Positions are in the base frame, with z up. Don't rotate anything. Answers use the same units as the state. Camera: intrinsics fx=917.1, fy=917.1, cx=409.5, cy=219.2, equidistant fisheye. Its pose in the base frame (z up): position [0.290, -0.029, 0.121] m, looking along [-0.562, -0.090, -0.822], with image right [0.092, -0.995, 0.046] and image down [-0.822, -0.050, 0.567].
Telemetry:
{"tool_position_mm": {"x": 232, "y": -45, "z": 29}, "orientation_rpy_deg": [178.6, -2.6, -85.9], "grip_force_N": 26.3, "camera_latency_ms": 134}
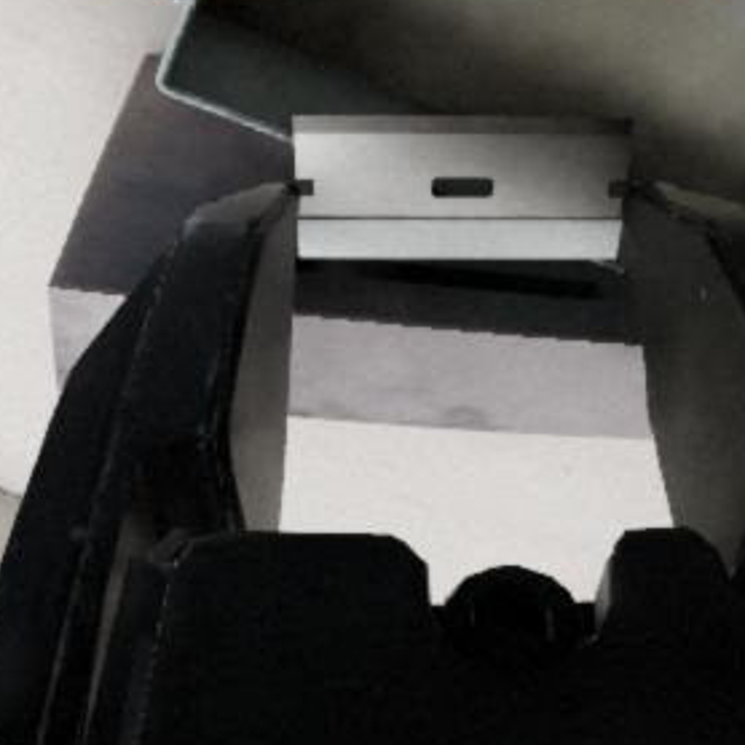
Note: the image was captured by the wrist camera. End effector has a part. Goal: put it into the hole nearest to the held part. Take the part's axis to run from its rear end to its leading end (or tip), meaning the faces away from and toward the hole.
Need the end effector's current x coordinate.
232

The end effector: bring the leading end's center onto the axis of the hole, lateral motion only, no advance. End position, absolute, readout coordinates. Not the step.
{"x": 232, "y": -46, "z": 24}

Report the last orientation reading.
[178.6, -2.6, -85.9]
